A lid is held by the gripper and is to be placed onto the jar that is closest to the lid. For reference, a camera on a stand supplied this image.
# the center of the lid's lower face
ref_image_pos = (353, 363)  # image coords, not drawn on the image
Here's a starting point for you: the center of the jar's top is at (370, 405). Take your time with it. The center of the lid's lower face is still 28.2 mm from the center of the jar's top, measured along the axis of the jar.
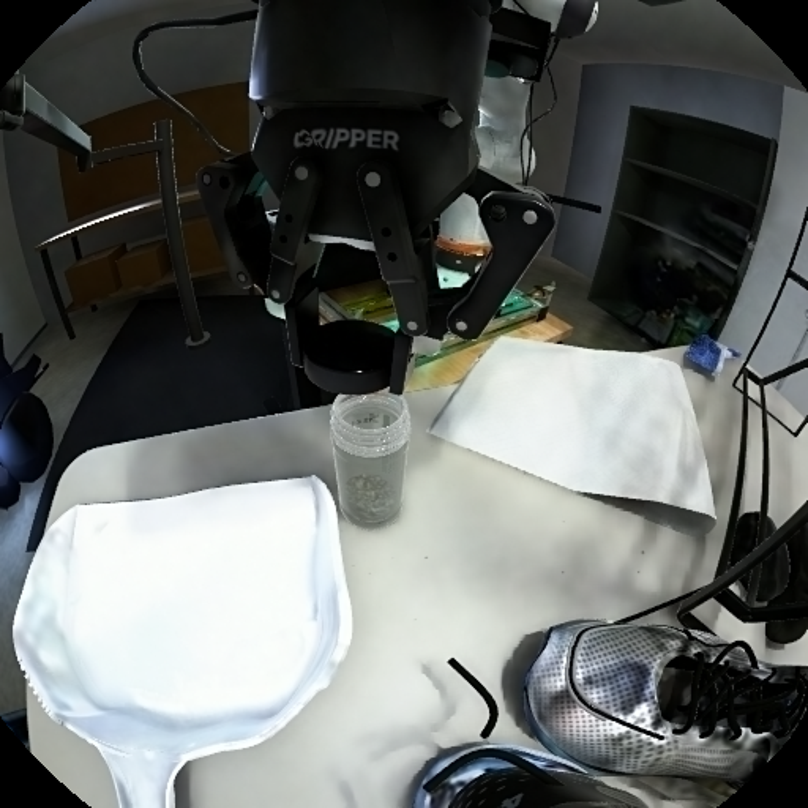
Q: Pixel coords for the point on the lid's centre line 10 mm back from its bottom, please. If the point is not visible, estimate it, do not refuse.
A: (353, 347)
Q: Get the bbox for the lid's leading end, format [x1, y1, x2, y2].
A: [304, 338, 401, 395]
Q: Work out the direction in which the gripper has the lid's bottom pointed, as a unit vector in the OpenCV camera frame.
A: [-0.11, 0.75, 0.66]
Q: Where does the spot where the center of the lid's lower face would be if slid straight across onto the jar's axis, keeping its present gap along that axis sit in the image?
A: (370, 363)
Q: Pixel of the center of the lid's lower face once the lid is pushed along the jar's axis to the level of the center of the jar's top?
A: (354, 405)
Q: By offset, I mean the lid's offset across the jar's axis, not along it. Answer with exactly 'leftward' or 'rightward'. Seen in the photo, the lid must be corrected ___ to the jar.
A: rightward
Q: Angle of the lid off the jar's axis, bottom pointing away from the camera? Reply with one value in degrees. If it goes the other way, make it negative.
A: 1
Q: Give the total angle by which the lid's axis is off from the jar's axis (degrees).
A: 3 degrees
